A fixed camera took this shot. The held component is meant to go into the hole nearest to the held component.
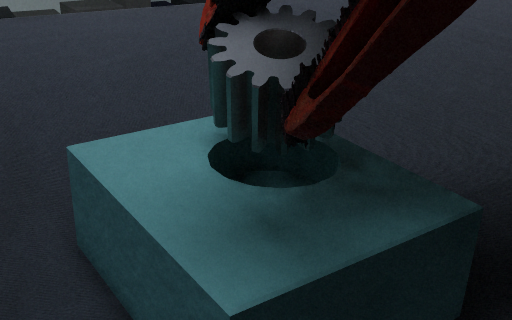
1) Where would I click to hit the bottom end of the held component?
[276, 109]

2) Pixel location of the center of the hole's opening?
[274, 157]

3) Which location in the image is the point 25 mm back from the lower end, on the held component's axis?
[279, 44]

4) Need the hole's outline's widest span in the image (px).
132 px

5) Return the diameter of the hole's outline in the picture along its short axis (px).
56 px

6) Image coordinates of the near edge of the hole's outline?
[272, 187]

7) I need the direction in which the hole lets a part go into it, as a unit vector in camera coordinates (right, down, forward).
[-0.03, 0.91, 0.42]

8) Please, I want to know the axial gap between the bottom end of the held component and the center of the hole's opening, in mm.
14.2 mm

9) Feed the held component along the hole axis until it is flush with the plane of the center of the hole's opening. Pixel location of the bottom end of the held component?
[274, 149]

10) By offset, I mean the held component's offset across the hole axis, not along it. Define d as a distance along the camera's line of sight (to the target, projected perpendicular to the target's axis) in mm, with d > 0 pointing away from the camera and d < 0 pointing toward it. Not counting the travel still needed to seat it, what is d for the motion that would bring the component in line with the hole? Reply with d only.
-6.2

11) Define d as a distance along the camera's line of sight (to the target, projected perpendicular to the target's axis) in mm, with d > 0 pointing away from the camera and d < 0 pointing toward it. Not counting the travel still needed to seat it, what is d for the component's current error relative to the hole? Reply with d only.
6.2

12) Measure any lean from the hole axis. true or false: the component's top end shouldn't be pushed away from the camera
false

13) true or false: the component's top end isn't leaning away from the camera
true
